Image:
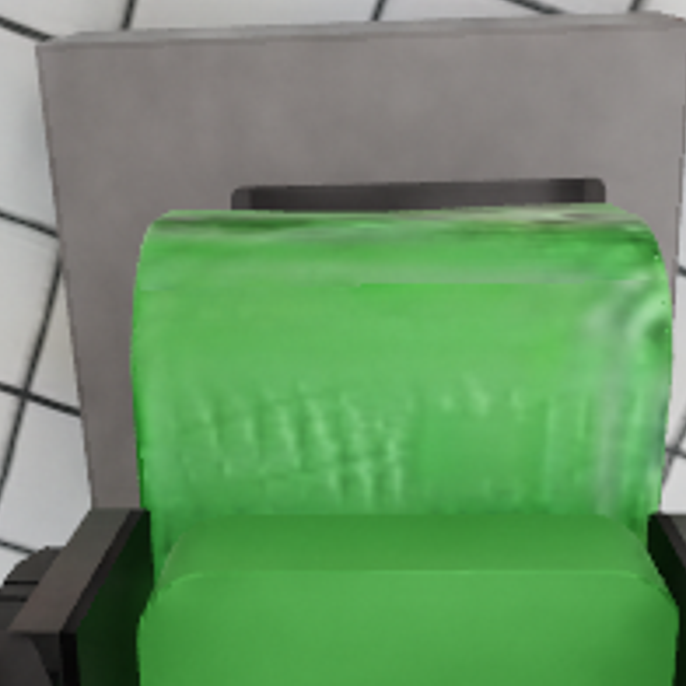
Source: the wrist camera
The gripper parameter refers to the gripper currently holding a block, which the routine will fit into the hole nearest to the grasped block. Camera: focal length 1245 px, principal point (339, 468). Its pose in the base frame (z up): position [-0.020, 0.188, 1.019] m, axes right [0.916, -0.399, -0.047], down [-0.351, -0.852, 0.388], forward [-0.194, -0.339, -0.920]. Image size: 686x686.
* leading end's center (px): (390, 423)
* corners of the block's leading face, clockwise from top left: (162, 208), (619, 202), (598, 619), (186, 619)
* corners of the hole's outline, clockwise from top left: (227, 187), (608, 176), (592, 519), (250, 523)
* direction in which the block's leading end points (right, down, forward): [0.03, -0.30, 0.95]
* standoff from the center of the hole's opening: 54.7 mm
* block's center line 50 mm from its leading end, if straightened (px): (386, 583)
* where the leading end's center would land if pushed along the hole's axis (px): (393, 321)
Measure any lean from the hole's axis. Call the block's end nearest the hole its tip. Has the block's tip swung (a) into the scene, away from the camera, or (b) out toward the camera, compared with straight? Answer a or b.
a
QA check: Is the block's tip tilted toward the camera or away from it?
The tip is tilted 5° away from the camera.
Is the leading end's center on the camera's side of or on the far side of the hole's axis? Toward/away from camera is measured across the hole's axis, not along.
camera's side
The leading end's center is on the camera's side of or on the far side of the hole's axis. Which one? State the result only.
camera's side
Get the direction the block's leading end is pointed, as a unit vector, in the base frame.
[-0.05, -0.08, -1.00]
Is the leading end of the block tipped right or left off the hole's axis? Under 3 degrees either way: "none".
none
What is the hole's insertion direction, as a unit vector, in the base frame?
[0.00, 0.00, -1.00]
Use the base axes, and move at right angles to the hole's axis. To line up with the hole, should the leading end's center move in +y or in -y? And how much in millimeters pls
-y, 9.2 mm
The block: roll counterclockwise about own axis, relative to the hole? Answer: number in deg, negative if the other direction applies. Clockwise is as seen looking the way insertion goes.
-1
